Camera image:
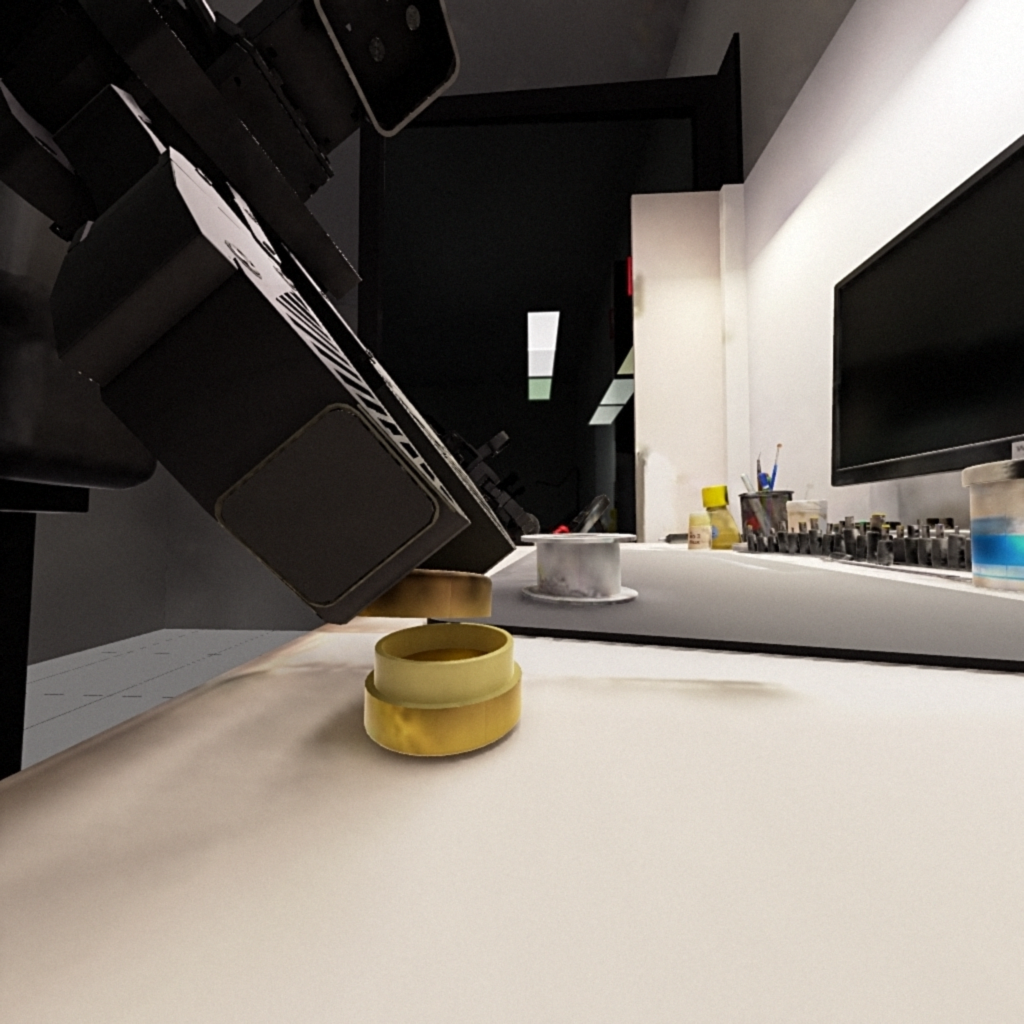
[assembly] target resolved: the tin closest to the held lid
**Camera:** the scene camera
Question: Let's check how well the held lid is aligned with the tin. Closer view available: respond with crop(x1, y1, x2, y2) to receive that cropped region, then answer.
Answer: crop(200, 450, 530, 780)
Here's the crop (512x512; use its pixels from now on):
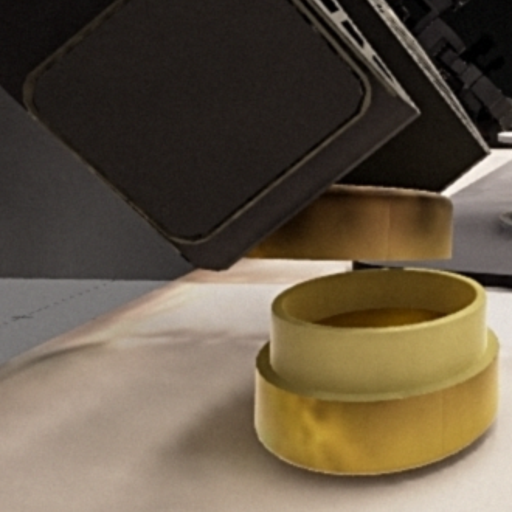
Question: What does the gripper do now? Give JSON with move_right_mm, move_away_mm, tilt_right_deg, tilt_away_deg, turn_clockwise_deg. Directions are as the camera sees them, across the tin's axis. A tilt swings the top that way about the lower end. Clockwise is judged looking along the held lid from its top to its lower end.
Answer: {"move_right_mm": 5.9, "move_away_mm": -2.0, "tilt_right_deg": -4, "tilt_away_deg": -10, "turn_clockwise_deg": 0}
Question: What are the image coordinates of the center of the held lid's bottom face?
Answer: (336, 255)
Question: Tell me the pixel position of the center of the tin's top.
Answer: (382, 293)
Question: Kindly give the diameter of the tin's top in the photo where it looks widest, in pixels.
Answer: 214 px
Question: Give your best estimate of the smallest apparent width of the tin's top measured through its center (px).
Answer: 63 px
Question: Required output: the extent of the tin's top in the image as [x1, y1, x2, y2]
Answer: [271, 267, 486, 331]
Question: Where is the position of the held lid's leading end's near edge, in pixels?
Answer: (332, 260)
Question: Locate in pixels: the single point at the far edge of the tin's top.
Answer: (379, 267)
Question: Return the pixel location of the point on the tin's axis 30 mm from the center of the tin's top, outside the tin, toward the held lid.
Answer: (384, 60)
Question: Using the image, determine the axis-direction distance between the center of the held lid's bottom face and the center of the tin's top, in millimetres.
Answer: 4.7 mm
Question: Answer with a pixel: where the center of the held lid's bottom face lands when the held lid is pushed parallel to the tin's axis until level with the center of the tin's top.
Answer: (335, 291)
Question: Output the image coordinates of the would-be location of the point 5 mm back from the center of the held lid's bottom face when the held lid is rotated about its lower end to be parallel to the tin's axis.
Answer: (336, 216)
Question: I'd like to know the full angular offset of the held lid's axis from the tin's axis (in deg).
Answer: 11 degrees
